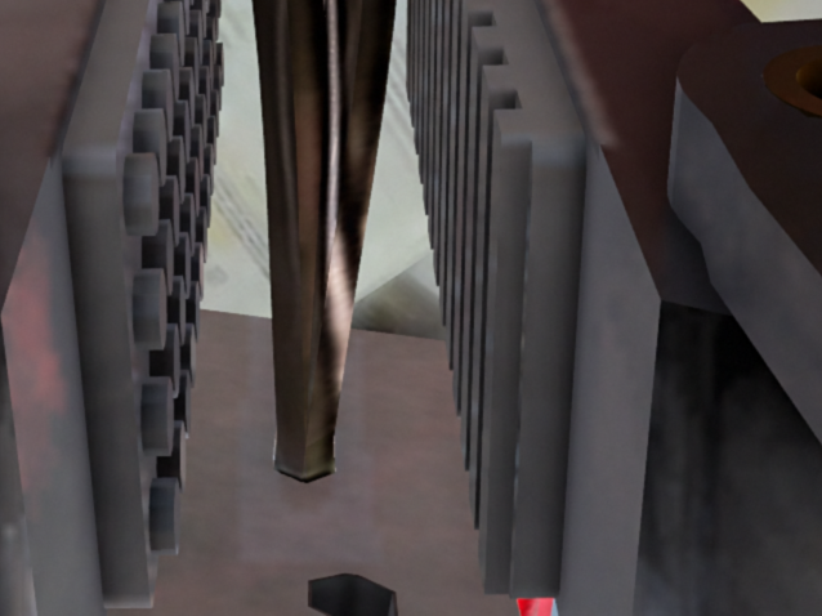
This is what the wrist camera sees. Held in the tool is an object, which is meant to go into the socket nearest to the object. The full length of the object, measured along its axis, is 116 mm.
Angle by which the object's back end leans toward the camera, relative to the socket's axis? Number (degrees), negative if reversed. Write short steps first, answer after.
If it were straight, the object would be seen about 60° from end-on
It's seen about 51° from end-on
Its back end leans 60 - 51 = 9° toward the camera, so its leading end points away from the camera
So: +9

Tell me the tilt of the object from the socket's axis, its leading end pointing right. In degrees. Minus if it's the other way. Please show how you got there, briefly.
Leading end at (304, 463)
30 mm back along its center line: (310, 135)
If it were straight, that would be at (361, 114)
The difference has a component of 43.7 px left
At about 13.52 px/mm, that's 43.7 / 13.52 = 3.2 mm
Its back end leans asin(3.2 / 30) = 6° that way, so its leading end points right
So: +6
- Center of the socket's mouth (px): (352, 599)
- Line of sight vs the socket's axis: 56°
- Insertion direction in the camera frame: [-0.14, 0.94, 0.30]
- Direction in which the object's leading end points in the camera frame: [-0.01, 0.89, 0.45]
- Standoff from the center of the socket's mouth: 11.8 mm
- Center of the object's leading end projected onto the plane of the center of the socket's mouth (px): (284, 587)
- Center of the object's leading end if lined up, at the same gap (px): (374, 475)
